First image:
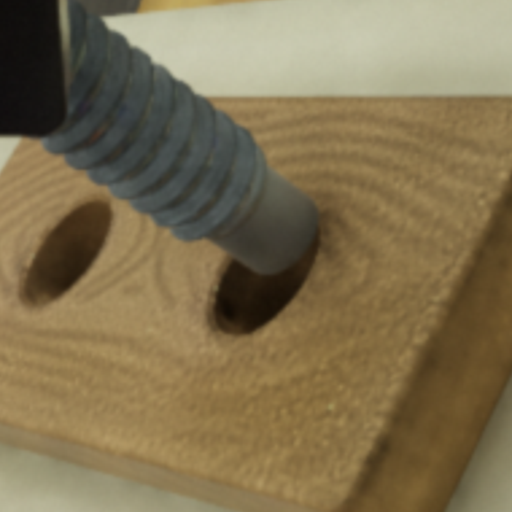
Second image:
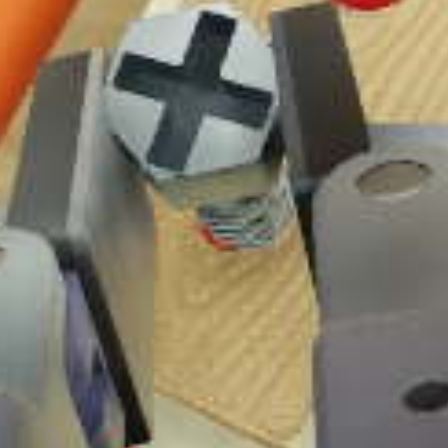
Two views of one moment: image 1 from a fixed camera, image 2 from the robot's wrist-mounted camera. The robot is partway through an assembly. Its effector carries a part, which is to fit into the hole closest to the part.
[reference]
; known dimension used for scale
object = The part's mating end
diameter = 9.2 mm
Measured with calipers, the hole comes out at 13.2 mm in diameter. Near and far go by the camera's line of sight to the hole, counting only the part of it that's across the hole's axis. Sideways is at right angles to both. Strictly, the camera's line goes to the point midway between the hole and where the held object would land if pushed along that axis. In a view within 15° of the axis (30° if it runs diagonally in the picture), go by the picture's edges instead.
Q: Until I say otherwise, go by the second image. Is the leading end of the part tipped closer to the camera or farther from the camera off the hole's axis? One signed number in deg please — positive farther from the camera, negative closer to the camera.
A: 1
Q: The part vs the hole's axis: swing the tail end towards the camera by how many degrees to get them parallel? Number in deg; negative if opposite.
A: -1
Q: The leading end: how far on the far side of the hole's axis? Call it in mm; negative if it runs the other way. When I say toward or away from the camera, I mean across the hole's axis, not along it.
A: -3.6
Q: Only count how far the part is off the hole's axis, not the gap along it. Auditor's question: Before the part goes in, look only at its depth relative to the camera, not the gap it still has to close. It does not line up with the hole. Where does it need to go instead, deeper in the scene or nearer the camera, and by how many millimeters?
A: Deeper in the scene, 3.6 mm
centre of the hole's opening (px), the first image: [262, 271]
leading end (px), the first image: [287, 237]
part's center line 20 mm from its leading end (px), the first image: [124, 121]
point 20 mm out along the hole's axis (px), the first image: [96, 149]
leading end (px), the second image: [256, 222]
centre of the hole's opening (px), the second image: [240, 199]
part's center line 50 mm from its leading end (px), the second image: [195, 97]
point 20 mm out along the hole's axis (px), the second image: [231, 149]
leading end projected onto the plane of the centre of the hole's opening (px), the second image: [256, 224]
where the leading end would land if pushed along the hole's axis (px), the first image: [292, 241]
